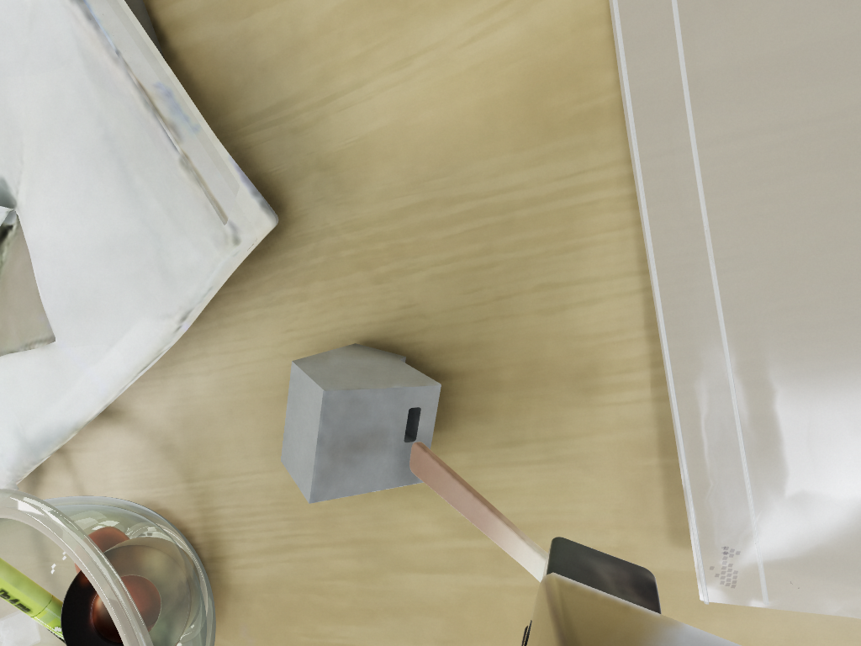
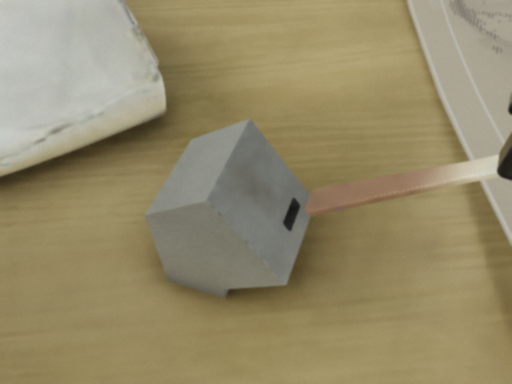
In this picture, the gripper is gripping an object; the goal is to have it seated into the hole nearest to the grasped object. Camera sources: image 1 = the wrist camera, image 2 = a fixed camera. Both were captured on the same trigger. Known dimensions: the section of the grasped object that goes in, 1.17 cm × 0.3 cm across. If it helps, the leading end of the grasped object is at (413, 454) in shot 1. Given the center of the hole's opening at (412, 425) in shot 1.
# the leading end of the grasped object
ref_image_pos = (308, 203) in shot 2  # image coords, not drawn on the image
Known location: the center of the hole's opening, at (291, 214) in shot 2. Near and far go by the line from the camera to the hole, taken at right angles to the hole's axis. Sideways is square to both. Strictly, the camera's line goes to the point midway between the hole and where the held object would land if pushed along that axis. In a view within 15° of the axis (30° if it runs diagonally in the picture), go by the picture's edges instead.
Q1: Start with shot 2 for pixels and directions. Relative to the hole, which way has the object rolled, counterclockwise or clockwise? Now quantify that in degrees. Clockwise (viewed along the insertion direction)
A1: 2° counterclockwise
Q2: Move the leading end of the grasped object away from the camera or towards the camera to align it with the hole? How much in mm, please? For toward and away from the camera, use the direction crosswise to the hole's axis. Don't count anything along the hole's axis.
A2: 8.5 mm away
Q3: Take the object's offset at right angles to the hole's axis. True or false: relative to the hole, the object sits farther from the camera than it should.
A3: False
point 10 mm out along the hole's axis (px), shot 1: (426, 435)
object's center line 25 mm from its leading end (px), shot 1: (454, 489)
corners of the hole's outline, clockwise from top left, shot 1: (409, 408), (421, 407), (415, 441), (403, 443)
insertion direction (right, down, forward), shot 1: [-0.55, -0.23, 0.80]
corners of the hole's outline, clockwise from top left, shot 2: (293, 196), (300, 205), (290, 232), (282, 223)
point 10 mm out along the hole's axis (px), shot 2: (312, 210)
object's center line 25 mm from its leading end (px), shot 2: (368, 191)
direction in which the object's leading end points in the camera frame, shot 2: [-0.75, 0.18, 0.64]
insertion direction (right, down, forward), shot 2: [-0.75, 0.17, 0.64]
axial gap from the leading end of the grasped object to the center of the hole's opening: 14.7 mm
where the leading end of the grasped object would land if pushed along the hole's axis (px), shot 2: (277, 209)
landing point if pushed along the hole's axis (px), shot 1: (393, 437)
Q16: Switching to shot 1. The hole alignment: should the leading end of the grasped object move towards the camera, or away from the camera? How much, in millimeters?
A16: 3.9 mm away
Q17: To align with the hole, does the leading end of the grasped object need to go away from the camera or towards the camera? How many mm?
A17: 3.9 mm away
